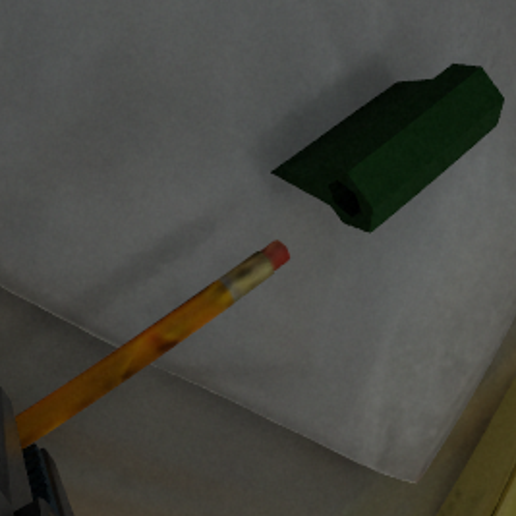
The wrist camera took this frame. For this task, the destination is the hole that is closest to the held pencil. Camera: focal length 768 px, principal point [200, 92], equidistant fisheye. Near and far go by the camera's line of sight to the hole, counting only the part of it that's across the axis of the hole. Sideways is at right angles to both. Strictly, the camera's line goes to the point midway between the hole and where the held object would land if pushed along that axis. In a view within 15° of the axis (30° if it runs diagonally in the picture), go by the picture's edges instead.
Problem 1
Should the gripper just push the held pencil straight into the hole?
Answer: Not yet. Shift the held pencil 6.1 mm toward the camera. Then slide it straight in.
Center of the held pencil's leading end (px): [283, 248]
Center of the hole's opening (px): [344, 199]
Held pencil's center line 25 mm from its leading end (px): [204, 306]
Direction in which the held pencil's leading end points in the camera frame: [0.79, -0.48, 0.39]
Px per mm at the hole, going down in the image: 4.0
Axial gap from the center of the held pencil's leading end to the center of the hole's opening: 18.5 mm
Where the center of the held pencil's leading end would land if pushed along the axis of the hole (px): [337, 207]
